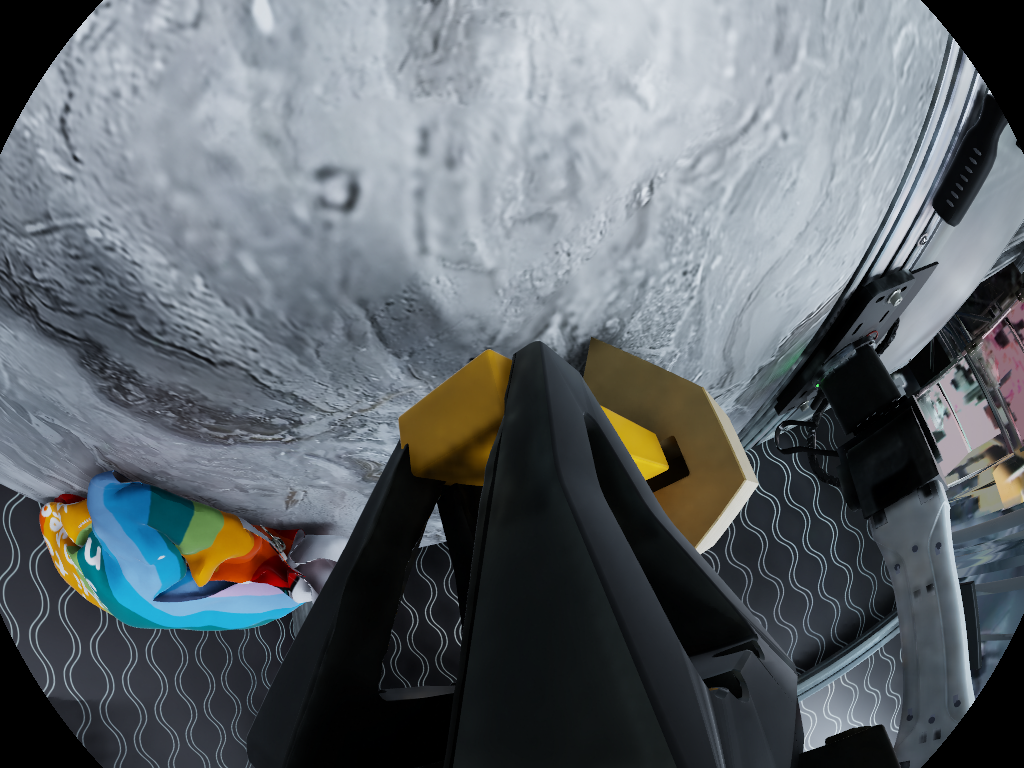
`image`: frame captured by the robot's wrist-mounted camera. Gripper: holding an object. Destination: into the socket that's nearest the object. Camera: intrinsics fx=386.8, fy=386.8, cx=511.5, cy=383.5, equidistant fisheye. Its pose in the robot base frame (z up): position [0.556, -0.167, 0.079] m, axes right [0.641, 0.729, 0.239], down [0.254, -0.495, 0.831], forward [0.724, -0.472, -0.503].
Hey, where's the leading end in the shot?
[629, 467]

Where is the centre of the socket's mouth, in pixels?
[647, 471]

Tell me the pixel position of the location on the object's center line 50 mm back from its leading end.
[556, 449]

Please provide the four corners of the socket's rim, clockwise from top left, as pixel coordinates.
[607, 468], [673, 434], [690, 474], [620, 507]

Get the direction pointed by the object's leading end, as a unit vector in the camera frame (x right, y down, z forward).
[0.63, 0.27, 0.73]

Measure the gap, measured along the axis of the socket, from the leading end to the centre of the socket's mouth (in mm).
1.5 mm

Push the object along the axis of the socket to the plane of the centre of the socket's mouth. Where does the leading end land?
[631, 467]

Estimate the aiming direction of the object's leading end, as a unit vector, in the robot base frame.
[1.00, -0.02, 0.01]

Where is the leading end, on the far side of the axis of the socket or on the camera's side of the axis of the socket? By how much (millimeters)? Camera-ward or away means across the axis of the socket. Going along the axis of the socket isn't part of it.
Far side, 6.5 mm

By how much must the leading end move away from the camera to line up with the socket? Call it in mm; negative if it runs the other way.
-6.5

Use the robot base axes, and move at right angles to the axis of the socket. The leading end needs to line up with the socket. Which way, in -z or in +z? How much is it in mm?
+z, 4.1 mm

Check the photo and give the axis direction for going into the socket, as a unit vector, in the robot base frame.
[1.00, 0.00, 0.00]

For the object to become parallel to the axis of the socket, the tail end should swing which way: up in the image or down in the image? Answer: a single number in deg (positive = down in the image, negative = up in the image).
1

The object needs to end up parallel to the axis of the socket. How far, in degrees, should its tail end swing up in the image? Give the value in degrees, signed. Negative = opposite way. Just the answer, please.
-1

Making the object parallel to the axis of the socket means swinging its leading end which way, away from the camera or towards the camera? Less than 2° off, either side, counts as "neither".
neither

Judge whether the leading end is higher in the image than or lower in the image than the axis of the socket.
Higher

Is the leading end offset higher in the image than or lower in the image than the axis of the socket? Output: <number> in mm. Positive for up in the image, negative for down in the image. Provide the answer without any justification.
0.6
